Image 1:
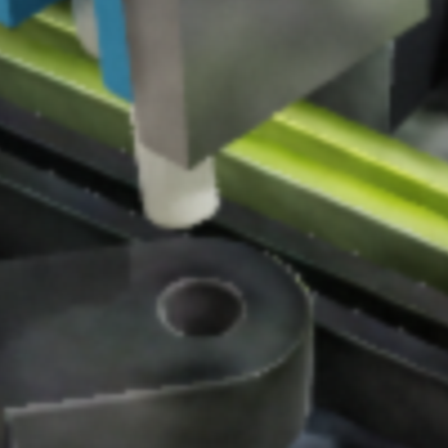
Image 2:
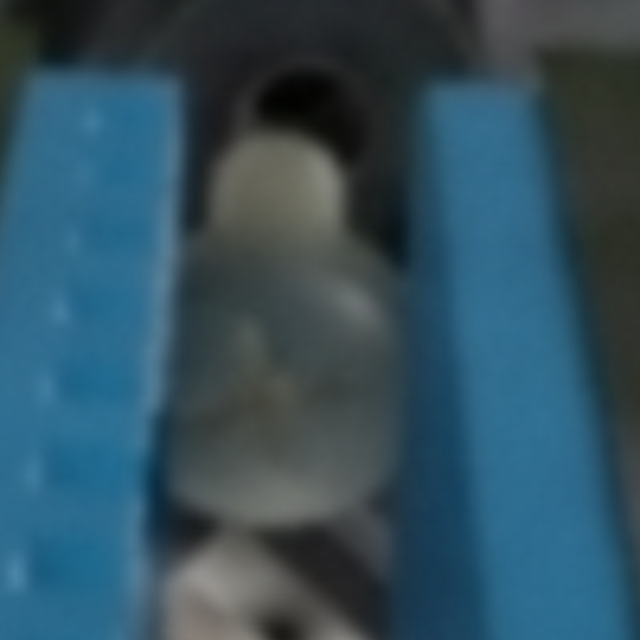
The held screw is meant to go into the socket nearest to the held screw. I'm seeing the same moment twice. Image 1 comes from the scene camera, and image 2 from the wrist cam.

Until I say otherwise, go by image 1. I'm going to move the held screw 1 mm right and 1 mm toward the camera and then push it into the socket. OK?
No. Tilt the held screw's tail end 6.5° right and 3.2° toward the camera, pivoting on its leading end. Then make that move, and push it straight in.
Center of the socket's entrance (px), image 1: x=201, y=307
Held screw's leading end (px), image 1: x=181, y=210
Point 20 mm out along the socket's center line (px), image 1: x=208, y=11
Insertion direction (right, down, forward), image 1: [0.02, 0.77, 0.64]
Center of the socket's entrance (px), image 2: x=307, y=126
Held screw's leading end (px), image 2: x=276, y=188
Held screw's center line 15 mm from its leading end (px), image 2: x=270, y=399
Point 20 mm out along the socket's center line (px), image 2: x=395, y=366
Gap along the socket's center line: 6 mm
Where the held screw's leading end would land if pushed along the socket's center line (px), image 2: x=257, y=127
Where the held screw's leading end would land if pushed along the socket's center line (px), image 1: x=179, y=292
